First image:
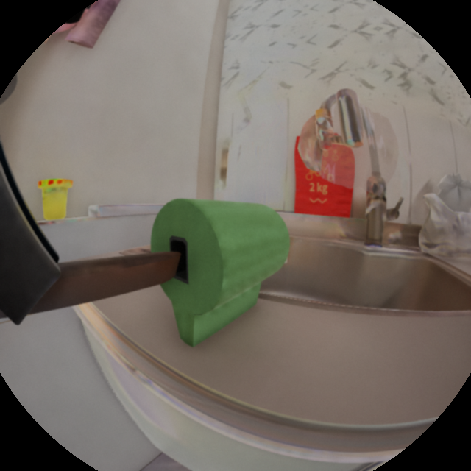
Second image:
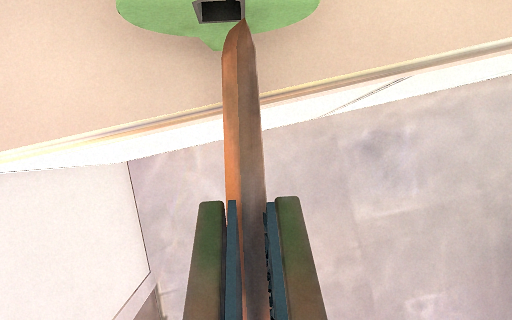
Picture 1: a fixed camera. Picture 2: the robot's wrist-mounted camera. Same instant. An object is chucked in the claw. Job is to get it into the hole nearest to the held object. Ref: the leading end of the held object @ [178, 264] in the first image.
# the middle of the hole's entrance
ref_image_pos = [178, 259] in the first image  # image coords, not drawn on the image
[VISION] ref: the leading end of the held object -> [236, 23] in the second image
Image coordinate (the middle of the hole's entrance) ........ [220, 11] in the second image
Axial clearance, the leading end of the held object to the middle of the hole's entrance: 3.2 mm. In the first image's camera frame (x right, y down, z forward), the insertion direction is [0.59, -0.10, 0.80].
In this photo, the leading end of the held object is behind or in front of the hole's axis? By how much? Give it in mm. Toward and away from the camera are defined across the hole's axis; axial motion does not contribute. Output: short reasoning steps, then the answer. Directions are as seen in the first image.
The first image: leading end at [178, 264], hole at [178, 259]
The second image: leading end at [236, 23], hole at [220, 11]
Let g be the gap along the axis, d the offset away from the first image's camera, and s the offset downward in the first image
s ≈ 1.9 mm
In the first image it looks 0.5 mm out along the axis: 0.82 g + 0.57 d - 0.01 s = 0.5
In the second image it looks 4.1 mm across the axis (right is positive): -0.93 d + 0.38 s = 4.1
Solving: g = 3.2 mm, d = -3.6 mm
Answer: In front, 3.6 mm
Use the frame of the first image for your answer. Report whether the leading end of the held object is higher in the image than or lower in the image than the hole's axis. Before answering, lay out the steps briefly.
Leading end at [178, 264], hole at [178, 259]
Gap along the axis ≈ 3.2 mm
Pushed straight in, it lands at [184, 262]
Its miss has a component of 4.5 px toward the bottom of the picture
Scale that way ≈ 2.35 px/mm
Offset = 4.5 / 2.35 = 1.9 mm
Answer: Lower
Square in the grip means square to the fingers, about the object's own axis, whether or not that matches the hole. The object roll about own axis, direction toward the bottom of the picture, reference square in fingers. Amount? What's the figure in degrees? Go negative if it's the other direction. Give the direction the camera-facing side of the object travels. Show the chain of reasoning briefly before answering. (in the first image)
Across its leading end, its midline runs from [175, 275] to [181, 251]
Square in the fingers, that would run from [178, 278] to [178, 249]
So it's rolled about 24° toward the bottom of the picture
Answer: 24
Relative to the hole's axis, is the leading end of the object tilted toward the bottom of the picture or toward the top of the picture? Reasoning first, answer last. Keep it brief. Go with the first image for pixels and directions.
Leading end at [178, 264]
30 mm back along its center line: [106, 277]
If it were straight, that would be at [107, 281]
The difference has a component of 3.7 px toward the top of the picture
At about 3.12 px/mm, that's 3.7 / 3.12 = 1.2 mm
Its back end leans asin(1.2 / 30) = 2° that way, so its leading end points toward the bottom of the picture
Answer: Down
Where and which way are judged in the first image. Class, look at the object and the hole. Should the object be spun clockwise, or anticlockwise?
anticlockwise
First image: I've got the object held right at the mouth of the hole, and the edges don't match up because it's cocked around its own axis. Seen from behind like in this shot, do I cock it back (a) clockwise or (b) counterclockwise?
b
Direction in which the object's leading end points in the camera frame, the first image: [0.60, -0.06, 0.80]
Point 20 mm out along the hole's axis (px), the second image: [224, 88]
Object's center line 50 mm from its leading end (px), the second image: [247, 215]
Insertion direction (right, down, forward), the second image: [-0.06, -1.00, -0.02]
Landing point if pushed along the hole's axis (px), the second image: [236, 11]
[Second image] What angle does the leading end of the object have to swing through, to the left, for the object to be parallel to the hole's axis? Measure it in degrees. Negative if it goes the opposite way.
0
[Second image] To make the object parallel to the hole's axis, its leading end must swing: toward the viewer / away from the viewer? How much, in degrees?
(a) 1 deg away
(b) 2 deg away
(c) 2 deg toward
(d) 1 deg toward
c
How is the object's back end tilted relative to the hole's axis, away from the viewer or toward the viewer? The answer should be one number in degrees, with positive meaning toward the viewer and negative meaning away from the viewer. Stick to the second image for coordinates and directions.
2
